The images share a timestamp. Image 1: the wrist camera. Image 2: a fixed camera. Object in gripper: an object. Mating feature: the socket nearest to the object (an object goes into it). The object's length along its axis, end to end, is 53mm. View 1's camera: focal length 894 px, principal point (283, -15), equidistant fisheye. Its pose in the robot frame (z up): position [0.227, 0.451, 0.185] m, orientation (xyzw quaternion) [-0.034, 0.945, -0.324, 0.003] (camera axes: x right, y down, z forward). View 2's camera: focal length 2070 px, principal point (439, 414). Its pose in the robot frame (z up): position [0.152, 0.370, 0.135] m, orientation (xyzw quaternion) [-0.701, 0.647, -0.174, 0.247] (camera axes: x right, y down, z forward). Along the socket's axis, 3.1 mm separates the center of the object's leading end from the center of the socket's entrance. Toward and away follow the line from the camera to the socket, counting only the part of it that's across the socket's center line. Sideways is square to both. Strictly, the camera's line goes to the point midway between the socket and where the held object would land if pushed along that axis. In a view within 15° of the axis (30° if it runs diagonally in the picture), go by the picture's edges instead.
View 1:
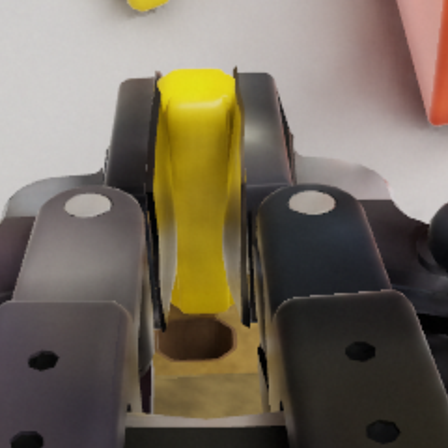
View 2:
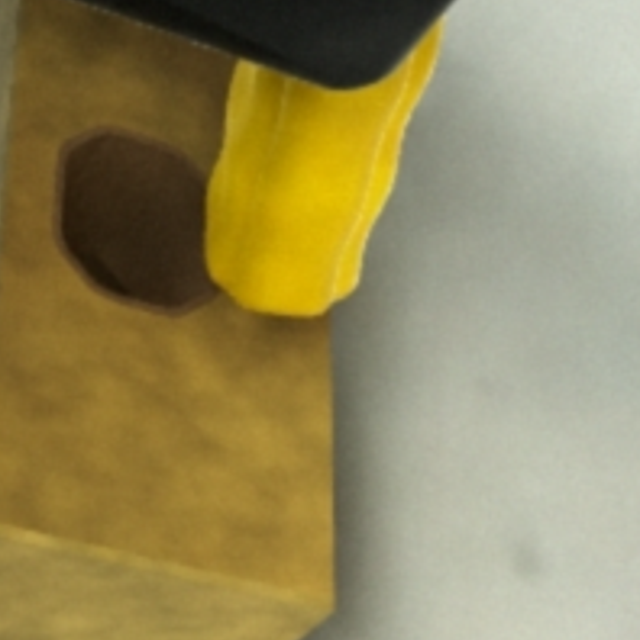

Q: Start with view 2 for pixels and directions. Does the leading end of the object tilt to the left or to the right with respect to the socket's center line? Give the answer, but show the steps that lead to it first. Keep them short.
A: Leading end at (275, 255)
10 mm back along its center line: (301, 166)
If it were straight, that would be at (344, 178)
The difference has a component of 41.1 px to the left
At about 15.06 px/mm, that's 41.1 / 15.06 = 2.7 mm
Its back end leans asin(2.7 / 10) = 16° that way, so its leading end points to the right
So: Right

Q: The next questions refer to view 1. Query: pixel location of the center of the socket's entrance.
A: (195, 339)

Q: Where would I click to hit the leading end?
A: (204, 296)

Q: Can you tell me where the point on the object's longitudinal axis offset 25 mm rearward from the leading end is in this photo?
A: (200, 210)

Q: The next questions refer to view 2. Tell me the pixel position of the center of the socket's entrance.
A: (140, 219)

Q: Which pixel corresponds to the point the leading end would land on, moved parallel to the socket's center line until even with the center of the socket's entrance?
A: (255, 277)

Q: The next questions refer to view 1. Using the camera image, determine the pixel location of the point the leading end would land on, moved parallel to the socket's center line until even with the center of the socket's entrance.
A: (204, 309)

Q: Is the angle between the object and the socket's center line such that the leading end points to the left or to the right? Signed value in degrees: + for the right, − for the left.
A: +1
